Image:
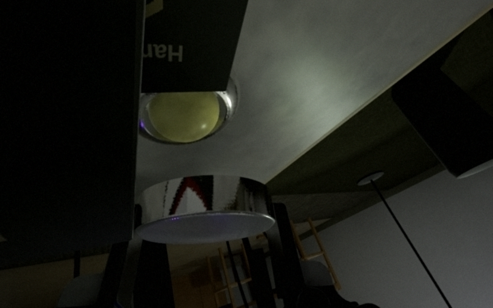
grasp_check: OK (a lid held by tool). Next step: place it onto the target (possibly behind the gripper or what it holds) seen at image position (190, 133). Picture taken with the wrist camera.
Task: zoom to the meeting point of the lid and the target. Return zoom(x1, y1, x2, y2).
zoom(60, 78, 290, 308)
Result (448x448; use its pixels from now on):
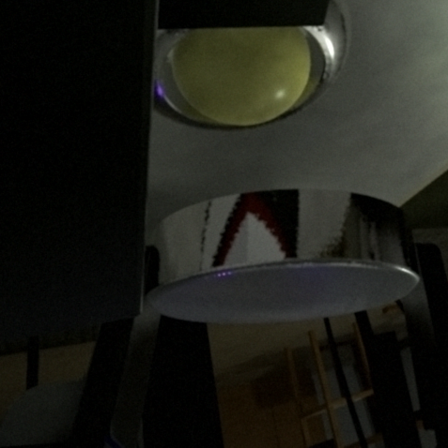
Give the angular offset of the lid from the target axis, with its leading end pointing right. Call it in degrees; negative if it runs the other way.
11
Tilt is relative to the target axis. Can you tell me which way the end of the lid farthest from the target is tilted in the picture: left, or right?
Left
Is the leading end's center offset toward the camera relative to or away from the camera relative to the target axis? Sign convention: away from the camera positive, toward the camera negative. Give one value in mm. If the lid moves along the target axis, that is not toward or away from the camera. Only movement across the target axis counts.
-0.4
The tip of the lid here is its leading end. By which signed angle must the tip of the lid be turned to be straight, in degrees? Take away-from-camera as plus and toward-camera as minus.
+2°
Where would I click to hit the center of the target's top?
(254, 108)
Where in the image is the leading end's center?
(287, 239)
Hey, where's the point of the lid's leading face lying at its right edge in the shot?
(409, 230)
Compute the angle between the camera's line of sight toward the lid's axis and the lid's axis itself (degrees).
72 degrees
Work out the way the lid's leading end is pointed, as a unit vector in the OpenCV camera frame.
[-0.10, -0.87, 0.47]
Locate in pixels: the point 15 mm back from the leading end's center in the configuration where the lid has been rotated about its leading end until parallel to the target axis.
(301, 297)
